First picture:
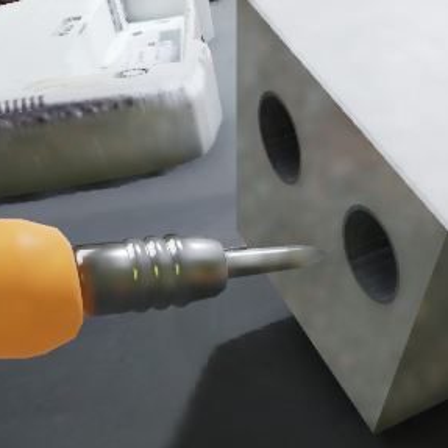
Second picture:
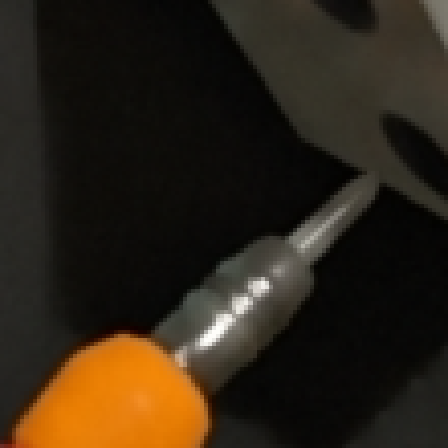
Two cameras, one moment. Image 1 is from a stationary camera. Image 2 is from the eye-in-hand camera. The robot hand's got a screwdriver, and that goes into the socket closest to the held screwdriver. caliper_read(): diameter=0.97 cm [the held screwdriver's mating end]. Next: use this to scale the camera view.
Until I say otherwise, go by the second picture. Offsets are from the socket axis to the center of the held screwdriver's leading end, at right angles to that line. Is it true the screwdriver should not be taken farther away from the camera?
No
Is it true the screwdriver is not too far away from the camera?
Yes
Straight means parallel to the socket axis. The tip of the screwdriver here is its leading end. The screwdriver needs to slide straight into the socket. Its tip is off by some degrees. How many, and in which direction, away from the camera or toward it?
12 degrees, away from the camera.
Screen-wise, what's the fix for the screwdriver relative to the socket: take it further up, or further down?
Take it further down on the screen.
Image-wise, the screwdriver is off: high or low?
High
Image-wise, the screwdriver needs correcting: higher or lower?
Lower
